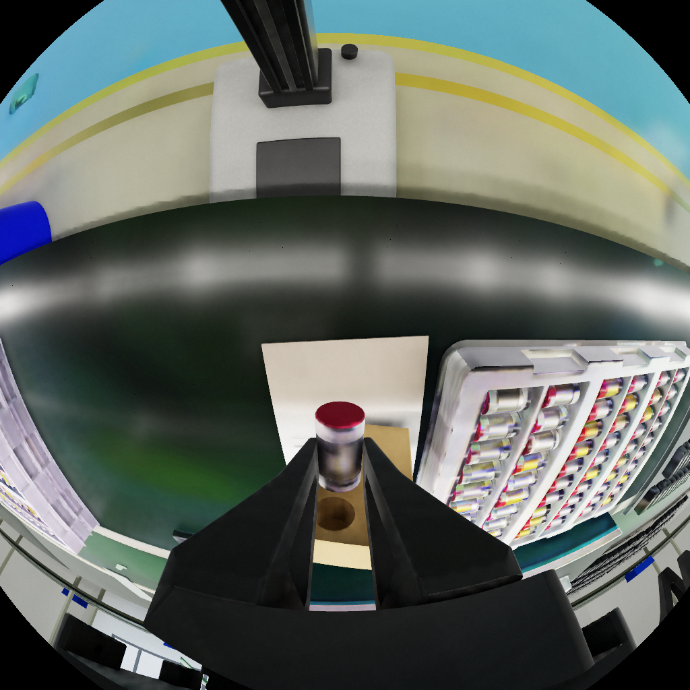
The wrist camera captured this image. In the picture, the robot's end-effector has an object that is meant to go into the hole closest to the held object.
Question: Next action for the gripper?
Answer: Swing the object's back end 5° nearer to the camera, pivoting on its leading end. Shift the object 0.15 cm to the left and 0.76 cm nearer to the camera. Then guide it straight in.
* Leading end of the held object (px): (338, 477)
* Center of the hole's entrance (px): (333, 513)
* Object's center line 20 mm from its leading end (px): (339, 442)
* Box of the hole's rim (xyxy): [312, 496, 355, 530]
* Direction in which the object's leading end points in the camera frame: [-0.03, 0.95, 0.31]
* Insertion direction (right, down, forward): [-0.05, 0.92, 0.40]
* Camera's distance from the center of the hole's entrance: 13.9 cm
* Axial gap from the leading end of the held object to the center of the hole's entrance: 1.72 cm
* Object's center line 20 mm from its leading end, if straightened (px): (340, 445)
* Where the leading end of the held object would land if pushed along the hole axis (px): (337, 500)
